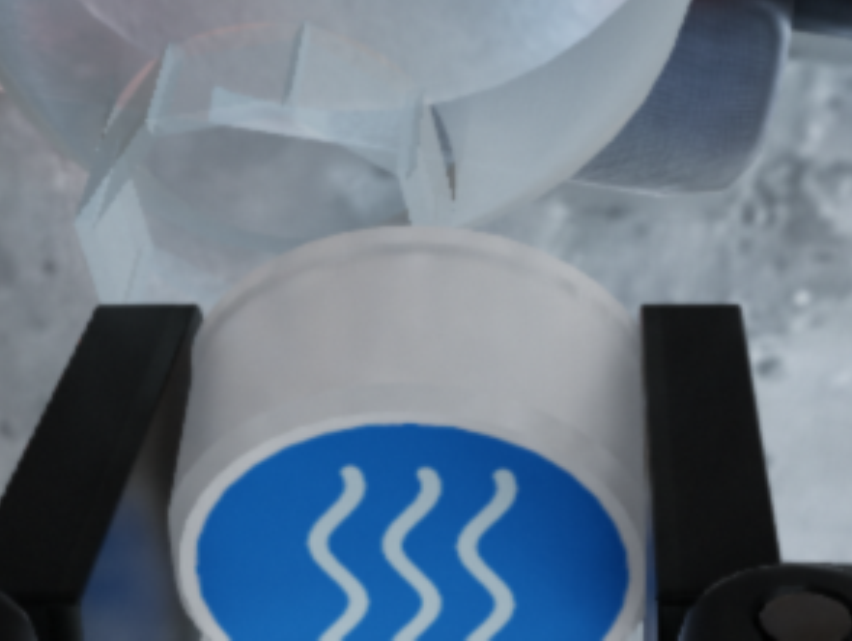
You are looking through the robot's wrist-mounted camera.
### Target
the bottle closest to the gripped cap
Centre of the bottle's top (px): (262, 254)
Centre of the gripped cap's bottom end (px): (423, 403)
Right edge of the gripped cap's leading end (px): (660, 430)
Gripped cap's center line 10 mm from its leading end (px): (414, 522)
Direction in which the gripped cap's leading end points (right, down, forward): [0.01, -0.54, 0.84]
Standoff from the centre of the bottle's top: 11.4 mm
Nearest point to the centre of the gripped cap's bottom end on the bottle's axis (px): (242, 357)
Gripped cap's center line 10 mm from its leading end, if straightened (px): (414, 507)
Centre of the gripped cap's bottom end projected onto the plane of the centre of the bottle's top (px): (432, 298)
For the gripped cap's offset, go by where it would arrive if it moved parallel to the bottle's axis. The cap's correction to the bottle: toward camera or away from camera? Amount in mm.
Toward camera, 1.8 mm.
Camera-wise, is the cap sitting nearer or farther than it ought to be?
farther
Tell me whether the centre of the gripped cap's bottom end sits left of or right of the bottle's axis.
Right
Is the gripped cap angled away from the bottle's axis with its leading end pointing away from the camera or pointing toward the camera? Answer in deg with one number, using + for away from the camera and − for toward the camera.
-8
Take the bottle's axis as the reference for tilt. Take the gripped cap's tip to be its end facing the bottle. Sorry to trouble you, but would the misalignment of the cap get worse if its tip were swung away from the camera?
No
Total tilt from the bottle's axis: 8°
